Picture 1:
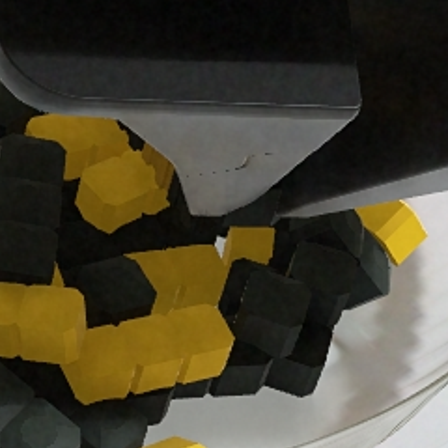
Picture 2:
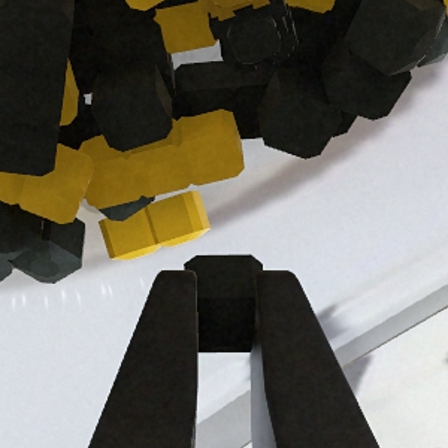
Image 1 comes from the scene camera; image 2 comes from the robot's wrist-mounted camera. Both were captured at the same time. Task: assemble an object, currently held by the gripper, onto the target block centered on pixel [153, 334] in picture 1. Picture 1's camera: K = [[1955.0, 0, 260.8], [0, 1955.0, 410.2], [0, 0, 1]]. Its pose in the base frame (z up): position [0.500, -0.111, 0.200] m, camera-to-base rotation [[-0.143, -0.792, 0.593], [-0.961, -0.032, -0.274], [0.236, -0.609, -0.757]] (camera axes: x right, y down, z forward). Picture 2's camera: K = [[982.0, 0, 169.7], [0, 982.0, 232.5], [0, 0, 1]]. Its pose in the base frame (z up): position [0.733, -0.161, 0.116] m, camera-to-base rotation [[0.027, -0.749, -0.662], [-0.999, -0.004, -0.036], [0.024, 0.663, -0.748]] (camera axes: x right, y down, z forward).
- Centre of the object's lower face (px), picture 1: (240, 200)
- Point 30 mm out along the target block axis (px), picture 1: (205, 166)
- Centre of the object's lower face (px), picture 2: (222, 282)
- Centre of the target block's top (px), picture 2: (160, 176)
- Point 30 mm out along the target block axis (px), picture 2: (165, 353)
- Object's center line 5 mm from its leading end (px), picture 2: (224, 316)
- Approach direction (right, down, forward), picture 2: [-0.02, -0.66, 0.75]
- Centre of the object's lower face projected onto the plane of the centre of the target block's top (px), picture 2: (211, 160)
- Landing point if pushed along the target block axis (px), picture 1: (200, 320)

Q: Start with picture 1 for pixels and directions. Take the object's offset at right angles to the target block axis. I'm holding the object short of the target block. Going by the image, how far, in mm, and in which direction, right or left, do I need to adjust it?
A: 5.1 mm, left

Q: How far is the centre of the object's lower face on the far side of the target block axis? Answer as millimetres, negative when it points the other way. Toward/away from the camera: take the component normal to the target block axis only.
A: 4.7

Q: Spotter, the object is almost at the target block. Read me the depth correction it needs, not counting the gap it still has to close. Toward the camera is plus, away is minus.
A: +4.7 mm
